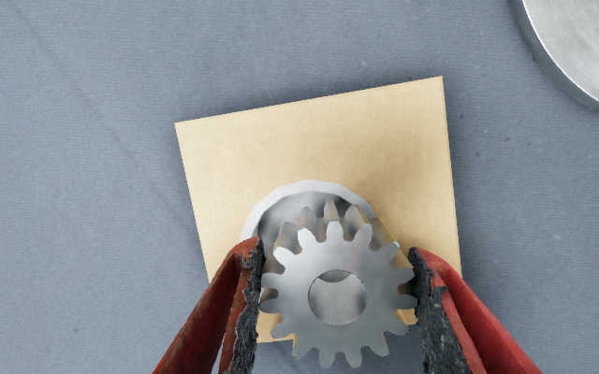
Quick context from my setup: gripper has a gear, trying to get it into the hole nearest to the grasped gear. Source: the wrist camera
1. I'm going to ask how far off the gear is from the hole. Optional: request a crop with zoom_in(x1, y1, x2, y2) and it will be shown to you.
zoom_in(130, 44, 460, 374)
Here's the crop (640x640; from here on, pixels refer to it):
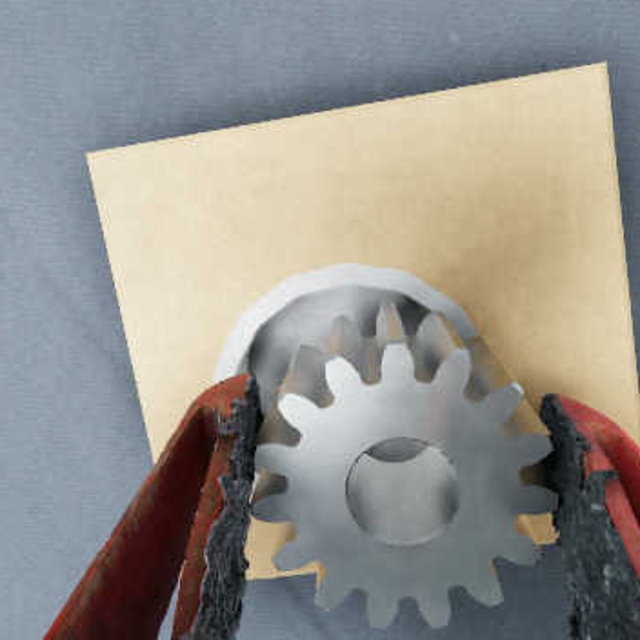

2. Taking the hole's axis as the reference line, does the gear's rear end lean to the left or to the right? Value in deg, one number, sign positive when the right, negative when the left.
0

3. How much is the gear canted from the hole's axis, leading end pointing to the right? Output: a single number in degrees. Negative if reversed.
0

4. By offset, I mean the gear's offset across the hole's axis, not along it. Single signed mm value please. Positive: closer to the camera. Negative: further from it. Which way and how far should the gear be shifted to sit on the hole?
2.4

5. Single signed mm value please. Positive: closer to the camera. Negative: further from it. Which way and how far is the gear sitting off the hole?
-2.4

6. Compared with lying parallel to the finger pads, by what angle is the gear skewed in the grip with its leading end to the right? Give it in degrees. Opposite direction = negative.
0
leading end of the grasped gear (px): [393, 421]
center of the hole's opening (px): [354, 405]
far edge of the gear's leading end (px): [400, 533]
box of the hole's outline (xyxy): [232, 283, 478, 518]
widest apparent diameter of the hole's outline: 246 px
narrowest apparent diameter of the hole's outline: 234 px
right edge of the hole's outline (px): [479, 398]
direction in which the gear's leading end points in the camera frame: [0.05, -0.15, 0.99]
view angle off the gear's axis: 22 degrees
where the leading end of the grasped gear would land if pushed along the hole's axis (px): [392, 416]
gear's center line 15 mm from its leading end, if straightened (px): [398, 459]
